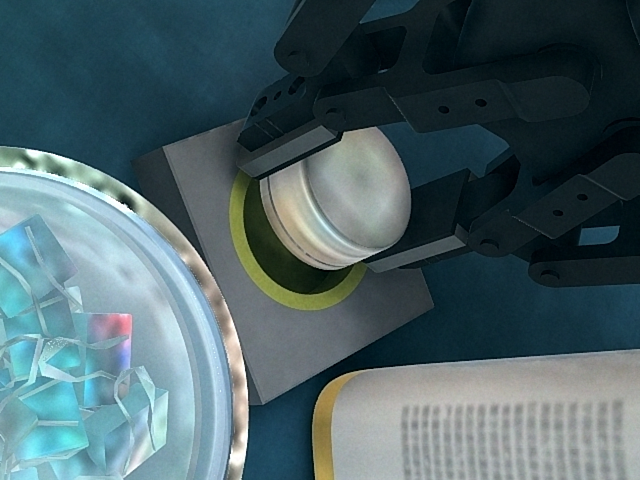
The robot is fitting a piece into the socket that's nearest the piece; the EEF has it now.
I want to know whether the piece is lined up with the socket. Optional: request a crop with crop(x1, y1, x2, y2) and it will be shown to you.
crop(180, 70, 510, 400)
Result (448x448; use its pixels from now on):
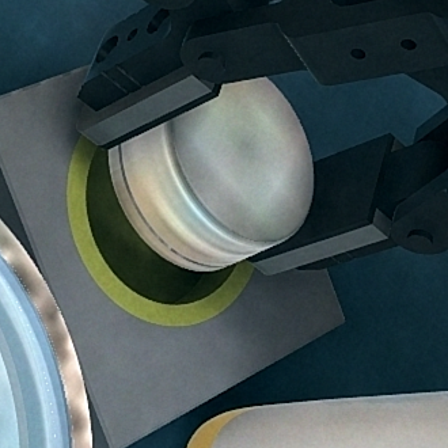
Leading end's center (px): (184, 177)
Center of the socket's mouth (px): (169, 206)
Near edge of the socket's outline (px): (90, 228)
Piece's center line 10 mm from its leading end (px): (216, 162)
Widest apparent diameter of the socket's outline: 198 px
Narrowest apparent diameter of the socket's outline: 157 px
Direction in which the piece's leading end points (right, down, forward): [-0.66, 0.30, 0.69]
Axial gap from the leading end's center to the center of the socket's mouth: 4.6 mm
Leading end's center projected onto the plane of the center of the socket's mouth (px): (171, 181)
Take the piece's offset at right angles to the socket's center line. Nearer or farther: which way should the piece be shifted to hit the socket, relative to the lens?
Nearer
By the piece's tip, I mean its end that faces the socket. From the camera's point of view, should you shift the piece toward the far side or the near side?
The near side
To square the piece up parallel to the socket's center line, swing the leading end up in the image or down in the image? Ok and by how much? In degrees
8° up
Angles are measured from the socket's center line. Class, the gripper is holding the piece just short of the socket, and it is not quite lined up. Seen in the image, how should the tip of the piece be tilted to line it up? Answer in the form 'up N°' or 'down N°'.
up 8°
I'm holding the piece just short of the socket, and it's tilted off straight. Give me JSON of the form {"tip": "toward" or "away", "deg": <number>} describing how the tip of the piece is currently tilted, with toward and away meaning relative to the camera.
{"tip": "toward", "deg": 9}
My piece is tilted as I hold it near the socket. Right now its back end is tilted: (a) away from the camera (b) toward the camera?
a
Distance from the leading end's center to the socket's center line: 5.4 mm
